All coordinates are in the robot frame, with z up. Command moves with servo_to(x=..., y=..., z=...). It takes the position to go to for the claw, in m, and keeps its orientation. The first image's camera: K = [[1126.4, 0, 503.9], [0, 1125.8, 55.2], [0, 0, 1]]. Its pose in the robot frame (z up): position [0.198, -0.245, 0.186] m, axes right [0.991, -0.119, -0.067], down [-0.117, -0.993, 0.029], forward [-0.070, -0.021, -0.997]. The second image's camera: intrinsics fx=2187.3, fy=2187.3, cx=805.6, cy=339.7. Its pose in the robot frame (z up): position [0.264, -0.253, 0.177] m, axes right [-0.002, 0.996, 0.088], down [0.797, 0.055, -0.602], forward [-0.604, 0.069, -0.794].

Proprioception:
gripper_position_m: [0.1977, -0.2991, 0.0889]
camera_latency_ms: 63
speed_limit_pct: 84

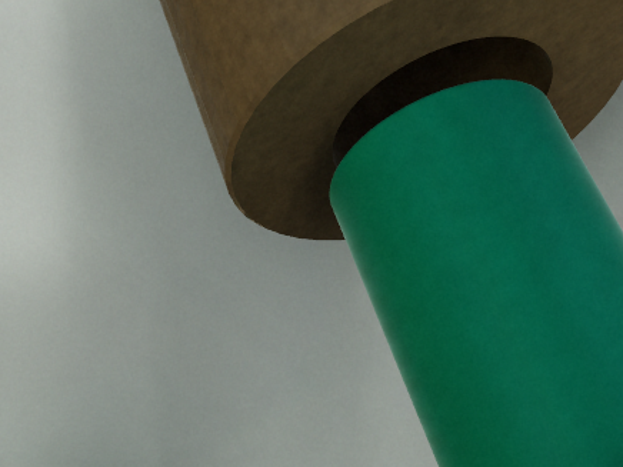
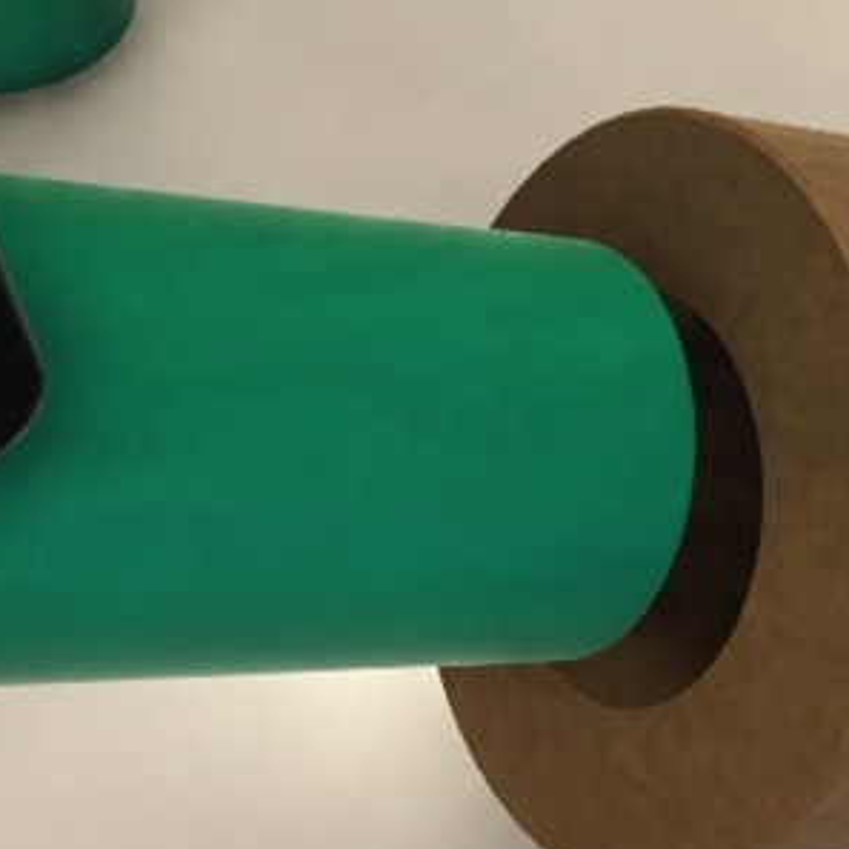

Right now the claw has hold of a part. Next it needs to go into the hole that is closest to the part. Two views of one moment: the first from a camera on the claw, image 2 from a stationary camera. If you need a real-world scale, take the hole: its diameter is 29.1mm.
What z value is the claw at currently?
0.0889
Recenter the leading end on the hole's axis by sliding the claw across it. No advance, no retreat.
servo_to(x=0.2001, y=-0.2994, z=0.0867)
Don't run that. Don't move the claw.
servo_to(x=0.1977, y=-0.2991, z=0.0889)
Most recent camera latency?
63 ms
